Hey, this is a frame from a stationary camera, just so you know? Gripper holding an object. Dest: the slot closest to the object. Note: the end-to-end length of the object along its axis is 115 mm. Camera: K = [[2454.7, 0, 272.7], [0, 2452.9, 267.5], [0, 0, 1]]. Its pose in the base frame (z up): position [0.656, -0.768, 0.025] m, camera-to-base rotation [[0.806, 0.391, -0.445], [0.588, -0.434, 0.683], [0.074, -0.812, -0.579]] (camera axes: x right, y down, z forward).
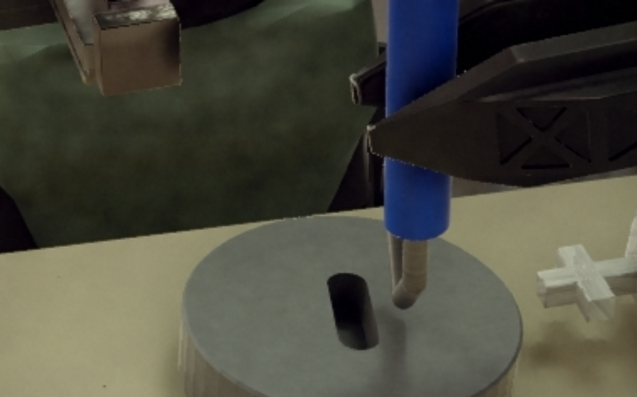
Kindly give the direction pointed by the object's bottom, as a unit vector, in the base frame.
[0.07, 0.04, -1.00]
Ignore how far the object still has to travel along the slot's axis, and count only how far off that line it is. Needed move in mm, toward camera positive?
-1.0 mm
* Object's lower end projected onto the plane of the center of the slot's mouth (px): (401, 319)
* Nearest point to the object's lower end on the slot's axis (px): (354, 298)
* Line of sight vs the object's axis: 54°
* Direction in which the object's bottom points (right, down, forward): [0.01, 0.82, 0.57]
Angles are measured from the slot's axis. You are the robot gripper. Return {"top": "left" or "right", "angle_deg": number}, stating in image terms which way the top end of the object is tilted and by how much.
{"top": "left", "angle_deg": 5}
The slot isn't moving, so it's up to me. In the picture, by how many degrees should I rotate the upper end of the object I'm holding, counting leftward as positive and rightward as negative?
-5°
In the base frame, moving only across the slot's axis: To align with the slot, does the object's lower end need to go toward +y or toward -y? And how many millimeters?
4.2 mm -y
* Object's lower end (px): (403, 307)
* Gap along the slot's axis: 3.2 mm
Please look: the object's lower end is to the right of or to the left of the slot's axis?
Right
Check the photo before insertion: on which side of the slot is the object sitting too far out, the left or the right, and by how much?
The right, 10.3 mm
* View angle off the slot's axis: 54°
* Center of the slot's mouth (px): (353, 310)
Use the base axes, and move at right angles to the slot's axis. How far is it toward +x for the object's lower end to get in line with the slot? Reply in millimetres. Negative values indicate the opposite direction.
-9.4
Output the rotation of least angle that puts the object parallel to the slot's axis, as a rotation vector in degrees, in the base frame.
[-2, 4, 0]
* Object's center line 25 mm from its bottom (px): (406, 206)
